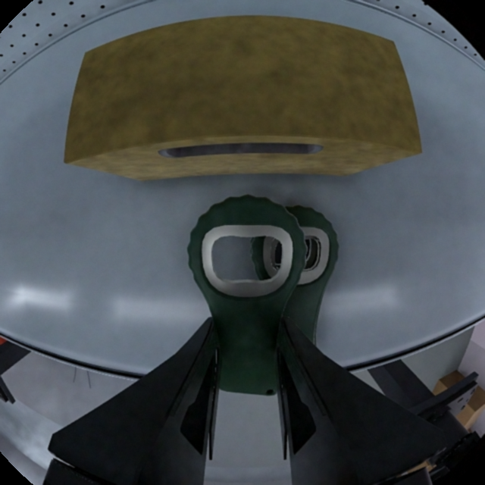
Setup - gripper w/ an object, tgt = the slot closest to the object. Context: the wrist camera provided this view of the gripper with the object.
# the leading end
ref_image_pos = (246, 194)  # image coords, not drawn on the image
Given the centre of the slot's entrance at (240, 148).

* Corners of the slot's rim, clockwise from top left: (162, 149), (318, 145), (309, 153), (173, 157)
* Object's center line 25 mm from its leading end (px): (248, 261)
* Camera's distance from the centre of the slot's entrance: 7.7 cm
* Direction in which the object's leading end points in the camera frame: [-0.03, -0.96, -0.28]
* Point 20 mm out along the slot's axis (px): (241, 206)
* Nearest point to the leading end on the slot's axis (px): (241, 193)
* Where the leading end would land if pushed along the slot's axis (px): (245, 151)
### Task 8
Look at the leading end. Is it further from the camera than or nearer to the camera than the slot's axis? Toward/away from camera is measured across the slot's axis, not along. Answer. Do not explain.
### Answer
Further
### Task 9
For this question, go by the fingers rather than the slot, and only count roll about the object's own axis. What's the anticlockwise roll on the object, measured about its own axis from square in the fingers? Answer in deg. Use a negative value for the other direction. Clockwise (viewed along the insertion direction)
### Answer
0
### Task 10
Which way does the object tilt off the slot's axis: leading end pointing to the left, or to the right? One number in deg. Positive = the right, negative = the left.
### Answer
0
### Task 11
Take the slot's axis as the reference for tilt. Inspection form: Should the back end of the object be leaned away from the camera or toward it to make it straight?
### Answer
The back end should be leaned 8° toward the camera.
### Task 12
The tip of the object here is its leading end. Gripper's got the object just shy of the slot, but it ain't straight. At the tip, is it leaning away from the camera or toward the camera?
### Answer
Toward
